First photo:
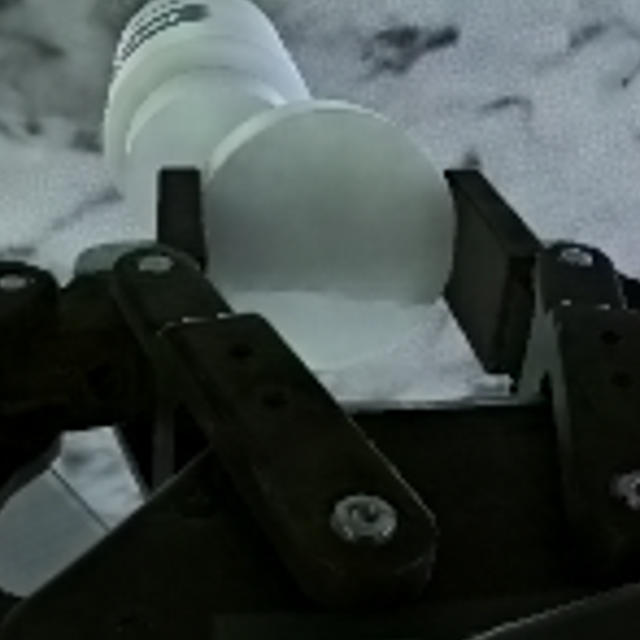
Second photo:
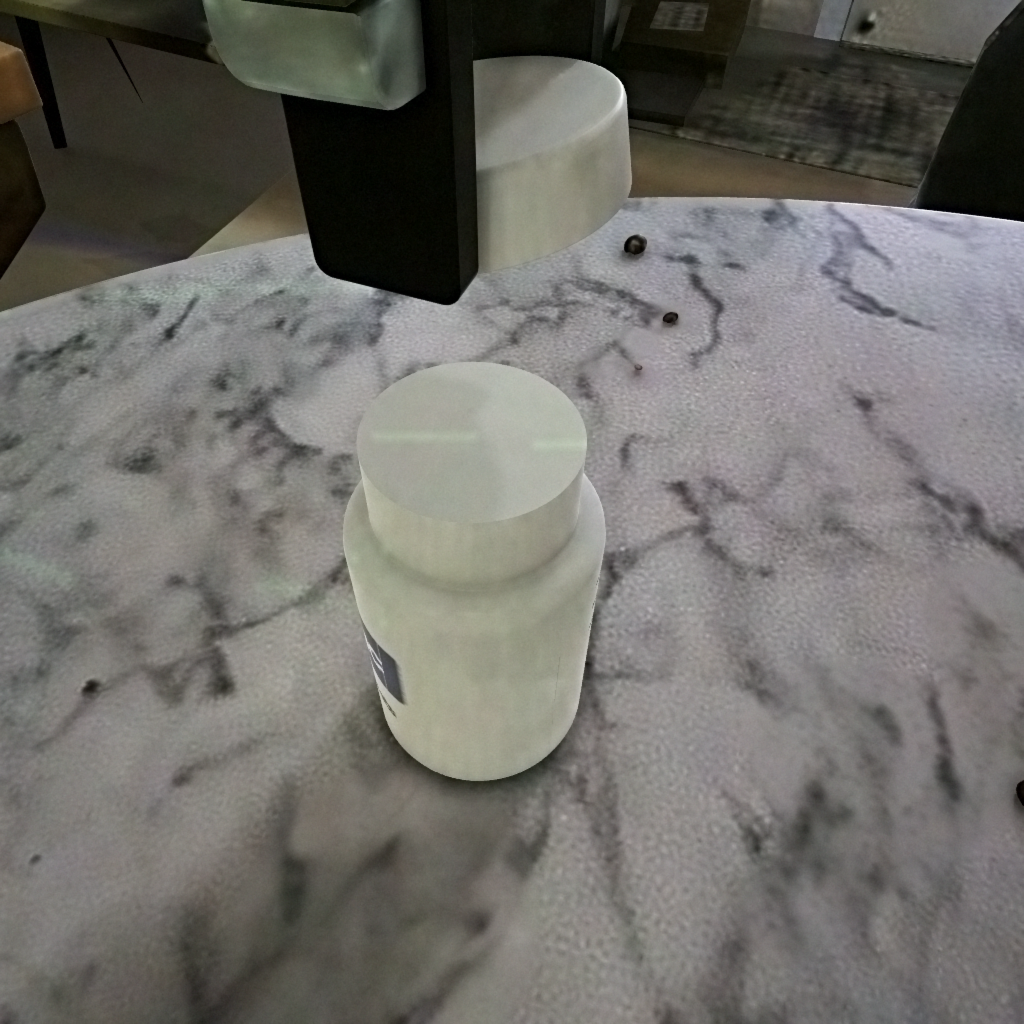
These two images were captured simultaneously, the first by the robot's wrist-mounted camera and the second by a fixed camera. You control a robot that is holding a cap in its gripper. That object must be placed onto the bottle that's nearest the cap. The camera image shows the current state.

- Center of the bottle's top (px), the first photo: x=217, y=178
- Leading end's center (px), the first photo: x=315, y=226
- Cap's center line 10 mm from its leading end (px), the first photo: x=324, y=240
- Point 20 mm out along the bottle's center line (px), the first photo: x=223, y=216
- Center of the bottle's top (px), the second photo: x=472, y=434
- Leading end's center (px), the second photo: x=480, y=201
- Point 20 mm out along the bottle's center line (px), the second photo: x=470, y=341
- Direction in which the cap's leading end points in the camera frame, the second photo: [0.15, 0.69, 0.71]
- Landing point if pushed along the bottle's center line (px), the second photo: x=483, y=375
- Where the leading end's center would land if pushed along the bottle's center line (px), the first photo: x=290, y=159

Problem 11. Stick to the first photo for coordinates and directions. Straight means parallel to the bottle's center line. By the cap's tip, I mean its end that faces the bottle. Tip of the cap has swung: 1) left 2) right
1

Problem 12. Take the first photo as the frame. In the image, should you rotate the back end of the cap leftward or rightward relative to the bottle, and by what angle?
Leftward, 3°

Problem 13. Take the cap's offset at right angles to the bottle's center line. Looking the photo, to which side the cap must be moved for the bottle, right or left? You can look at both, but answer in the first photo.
Left

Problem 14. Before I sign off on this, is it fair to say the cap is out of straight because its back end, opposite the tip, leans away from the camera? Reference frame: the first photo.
No

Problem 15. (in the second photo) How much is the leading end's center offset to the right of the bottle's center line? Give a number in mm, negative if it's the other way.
2

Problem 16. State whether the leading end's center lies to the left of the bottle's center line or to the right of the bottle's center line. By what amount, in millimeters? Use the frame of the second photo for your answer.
2 mm right
